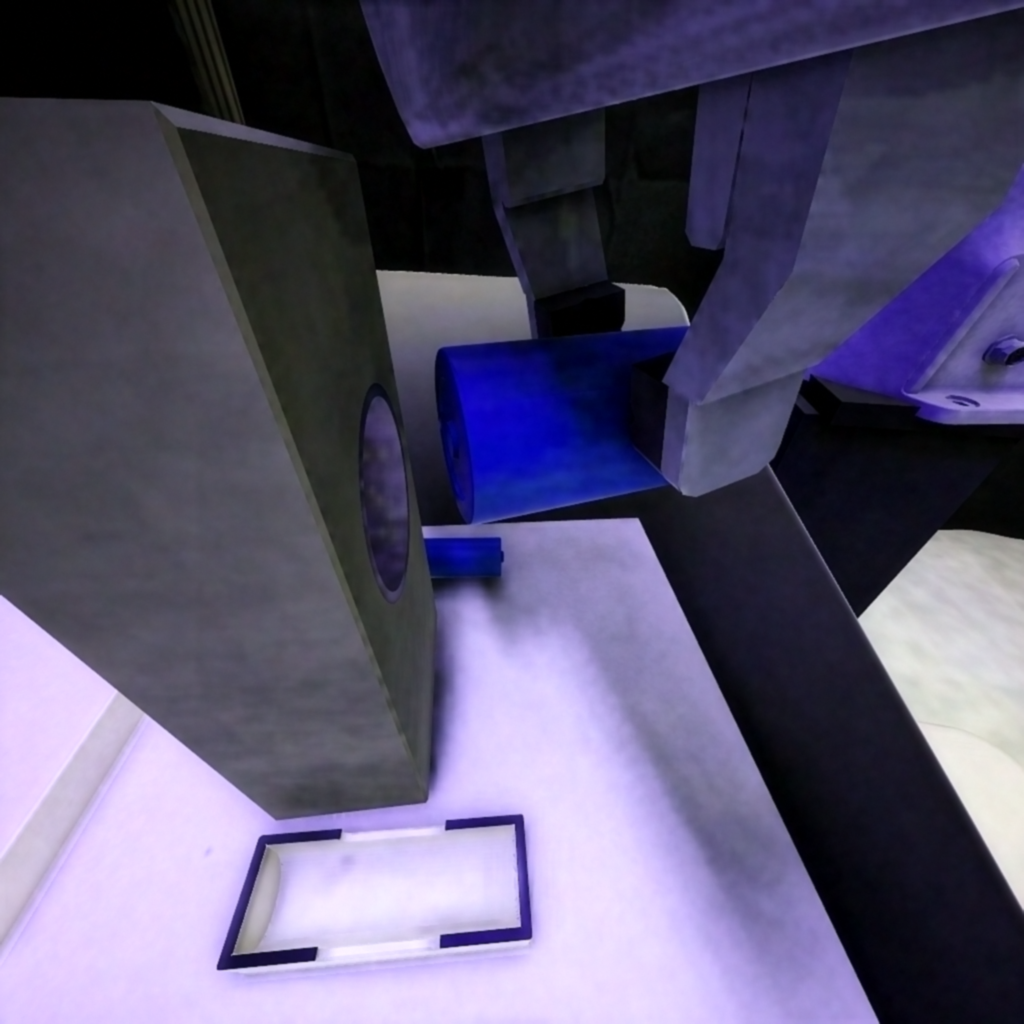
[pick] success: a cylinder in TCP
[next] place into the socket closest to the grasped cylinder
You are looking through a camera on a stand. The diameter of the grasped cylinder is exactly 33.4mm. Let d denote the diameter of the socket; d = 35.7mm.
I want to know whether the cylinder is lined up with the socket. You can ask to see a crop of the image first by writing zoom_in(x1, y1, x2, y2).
zoom_in(180, 80, 790, 690)
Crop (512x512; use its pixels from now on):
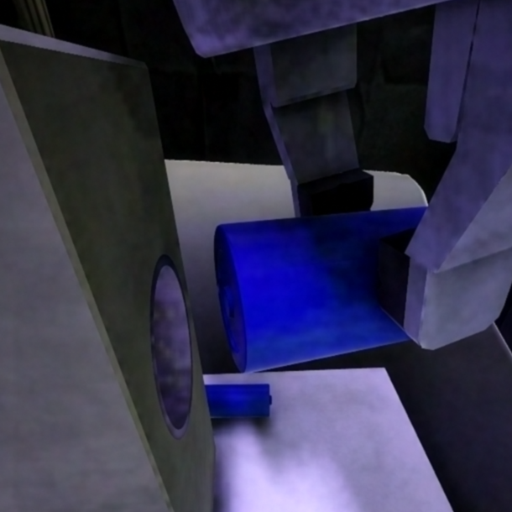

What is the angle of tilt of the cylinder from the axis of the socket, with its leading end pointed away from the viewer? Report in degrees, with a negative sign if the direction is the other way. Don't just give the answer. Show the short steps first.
If it were straight, the cylinder would be seen about 87° from end-on
It's seen about 98° from end-on
Its back end leans 98 - 87 = 11° away from the viewer, so its leading end points toward the viewer
Final answer: -11

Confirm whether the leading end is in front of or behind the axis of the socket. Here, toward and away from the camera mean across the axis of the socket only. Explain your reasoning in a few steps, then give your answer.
Leading end at [226, 303], socket at [176, 348]
Gap along the axis ≈ 11.6 mm
Pushed straight in, it lands at [174, 305]
Its miss has a component of 1.8 px away from the viewer
Scale that way ≈ 0.93 px/mm
Offset = 1.8 / 0.93 = 1.9 mm
Final answer: behind

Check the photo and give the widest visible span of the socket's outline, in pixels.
164

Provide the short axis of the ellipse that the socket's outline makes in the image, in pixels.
35

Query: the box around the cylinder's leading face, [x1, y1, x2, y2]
[211, 224, 244, 374]

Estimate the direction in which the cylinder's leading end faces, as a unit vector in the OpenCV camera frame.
[-0.95, 0.19, -0.25]

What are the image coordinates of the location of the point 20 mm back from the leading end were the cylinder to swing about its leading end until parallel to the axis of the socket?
[312, 299]

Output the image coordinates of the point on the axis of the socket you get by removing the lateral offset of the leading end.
[228, 345]
